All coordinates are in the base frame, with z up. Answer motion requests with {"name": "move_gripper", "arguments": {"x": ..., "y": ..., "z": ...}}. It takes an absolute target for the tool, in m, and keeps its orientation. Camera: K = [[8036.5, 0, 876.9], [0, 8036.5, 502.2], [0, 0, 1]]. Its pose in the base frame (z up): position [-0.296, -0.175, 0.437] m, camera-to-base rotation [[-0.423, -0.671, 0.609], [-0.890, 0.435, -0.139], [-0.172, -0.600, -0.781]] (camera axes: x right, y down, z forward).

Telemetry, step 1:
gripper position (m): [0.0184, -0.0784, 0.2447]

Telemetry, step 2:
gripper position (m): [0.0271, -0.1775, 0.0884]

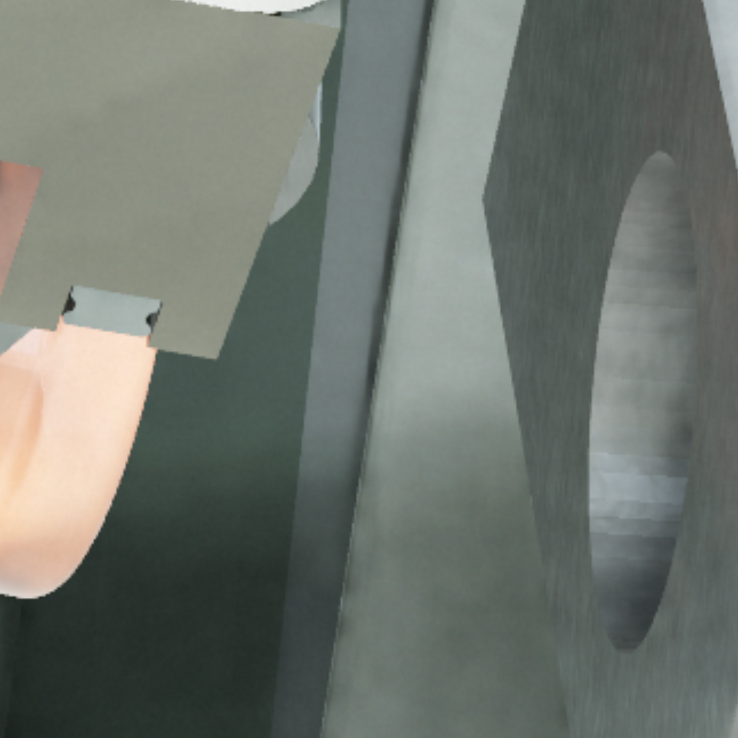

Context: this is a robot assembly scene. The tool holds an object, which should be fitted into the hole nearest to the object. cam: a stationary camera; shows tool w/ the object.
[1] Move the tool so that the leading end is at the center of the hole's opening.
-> {"name": "move_gripper", "arguments": {"x": 0.0170, "y": -0.2054, "z": 0.0758}}
